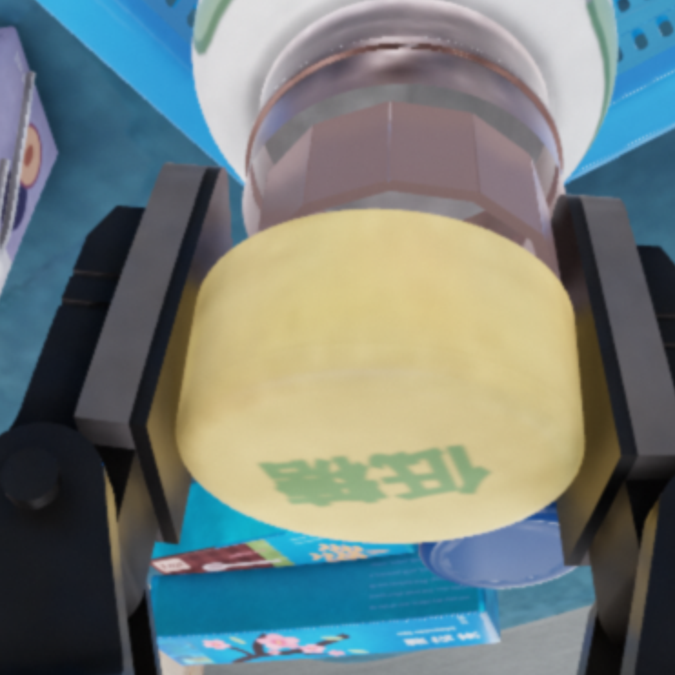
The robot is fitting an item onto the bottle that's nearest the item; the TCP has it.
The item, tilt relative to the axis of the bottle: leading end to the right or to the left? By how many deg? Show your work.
Leading end at (384, 333)
10 mm back along its center line: (380, 416)
If it were straight, that would be at (383, 410)
The difference has a component of 2.6 px to the left
At about 9.96 px/mm, that's 2.6 / 9.96 = 0.3 mm
Its rear end leans asin(0.3 / 10) = 2° that way, so its leading end points to the right
=> right, 2°
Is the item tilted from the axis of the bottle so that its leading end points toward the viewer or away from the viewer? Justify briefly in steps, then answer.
Leading end at (384, 333)
10 mm back along its center line: (380, 416)
If it were straight, that would be at (383, 410)
The difference has a component of 6.2 px away from the viewer
At about 5.7 px/mm, that's 6.2 / 5.7 = 1.1 mm
Its rear end leans asin(1.1 / 10) = 6° that way, so its leading end points toward the viewer
=> toward
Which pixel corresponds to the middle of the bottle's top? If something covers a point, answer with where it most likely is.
(404, 300)
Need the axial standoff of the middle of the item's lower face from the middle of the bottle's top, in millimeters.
4.6 mm
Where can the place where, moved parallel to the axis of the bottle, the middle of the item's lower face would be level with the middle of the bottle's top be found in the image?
(384, 301)
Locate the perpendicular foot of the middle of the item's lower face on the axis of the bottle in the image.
(404, 332)
